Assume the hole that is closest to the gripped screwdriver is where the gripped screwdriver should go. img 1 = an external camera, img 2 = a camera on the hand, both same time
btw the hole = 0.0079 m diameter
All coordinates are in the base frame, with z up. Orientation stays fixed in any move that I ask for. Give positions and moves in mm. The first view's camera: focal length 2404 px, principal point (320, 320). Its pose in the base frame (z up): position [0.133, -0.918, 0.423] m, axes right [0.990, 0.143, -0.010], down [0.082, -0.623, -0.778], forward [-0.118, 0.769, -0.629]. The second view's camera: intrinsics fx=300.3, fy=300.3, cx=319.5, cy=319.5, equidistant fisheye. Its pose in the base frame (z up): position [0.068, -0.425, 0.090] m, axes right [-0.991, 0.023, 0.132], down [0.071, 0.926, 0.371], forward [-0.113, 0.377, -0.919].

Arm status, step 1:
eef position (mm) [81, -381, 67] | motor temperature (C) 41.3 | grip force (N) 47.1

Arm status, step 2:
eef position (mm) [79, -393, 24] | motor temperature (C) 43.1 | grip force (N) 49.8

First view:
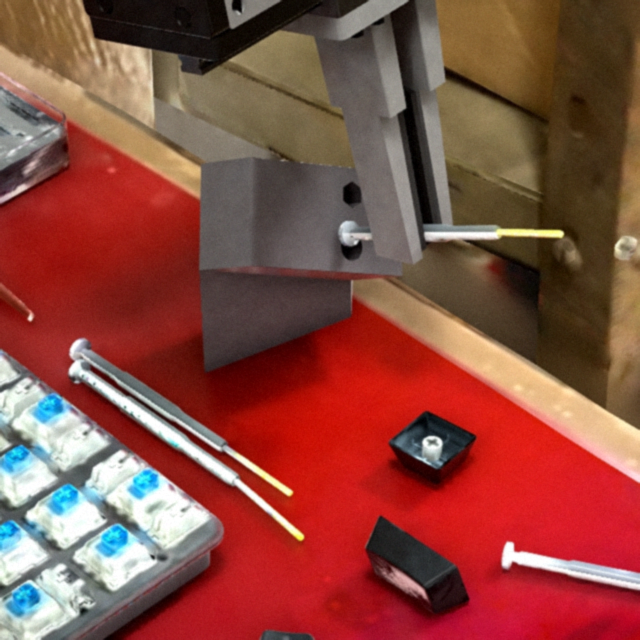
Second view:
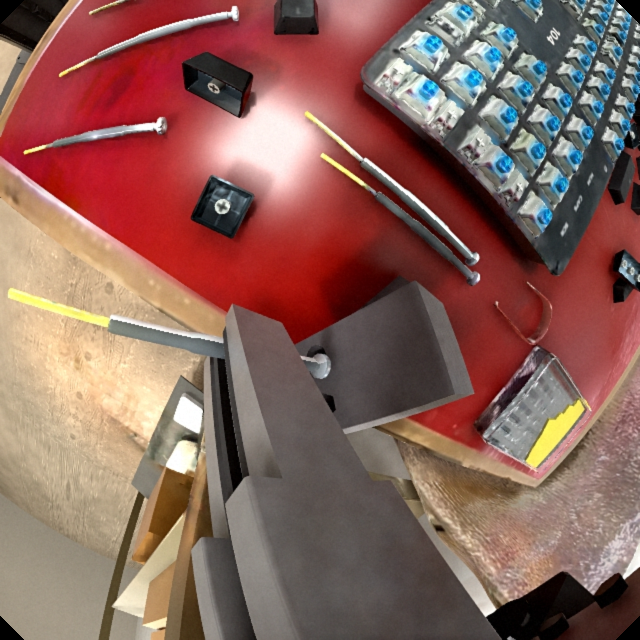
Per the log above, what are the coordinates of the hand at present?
[79, -393, 24]
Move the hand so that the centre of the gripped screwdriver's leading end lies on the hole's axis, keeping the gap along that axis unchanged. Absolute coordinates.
[81, -394, 20]
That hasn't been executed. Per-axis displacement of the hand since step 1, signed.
[-2, -12, -43]
